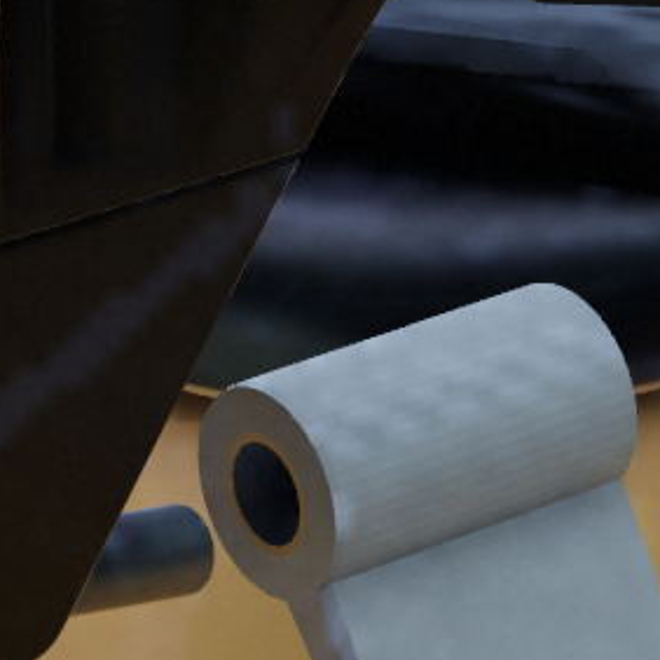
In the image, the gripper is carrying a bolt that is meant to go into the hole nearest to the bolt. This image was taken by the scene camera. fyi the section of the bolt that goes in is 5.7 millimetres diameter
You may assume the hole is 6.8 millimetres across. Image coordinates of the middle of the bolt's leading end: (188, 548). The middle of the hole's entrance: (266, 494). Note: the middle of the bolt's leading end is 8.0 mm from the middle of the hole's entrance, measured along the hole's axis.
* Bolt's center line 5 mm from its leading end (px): (125, 559)
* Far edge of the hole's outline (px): (237, 504)
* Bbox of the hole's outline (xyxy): [232, 442, 300, 546]
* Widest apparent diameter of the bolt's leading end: 92 px
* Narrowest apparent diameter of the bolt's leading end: 57 px
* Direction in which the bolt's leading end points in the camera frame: [0.77, -0.14, 0.63]
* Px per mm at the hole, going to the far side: 8.8
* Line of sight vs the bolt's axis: 51 degrees
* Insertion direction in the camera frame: [0.79, -0.29, 0.54]
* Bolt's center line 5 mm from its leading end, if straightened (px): (123, 571)
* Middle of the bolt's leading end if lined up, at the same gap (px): (164, 529)
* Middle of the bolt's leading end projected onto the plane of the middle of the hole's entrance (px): (289, 512)
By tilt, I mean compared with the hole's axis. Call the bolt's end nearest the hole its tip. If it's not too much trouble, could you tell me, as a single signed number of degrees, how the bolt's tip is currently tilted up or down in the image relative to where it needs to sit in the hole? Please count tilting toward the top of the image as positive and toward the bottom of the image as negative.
-7°
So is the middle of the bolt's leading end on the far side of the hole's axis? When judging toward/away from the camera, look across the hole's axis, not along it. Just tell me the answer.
No
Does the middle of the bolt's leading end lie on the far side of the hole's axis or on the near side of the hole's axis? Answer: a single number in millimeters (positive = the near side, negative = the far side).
2
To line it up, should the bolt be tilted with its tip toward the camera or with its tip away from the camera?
Tilt it 6° with its tip toward the camera.
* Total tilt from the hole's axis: 10 degrees
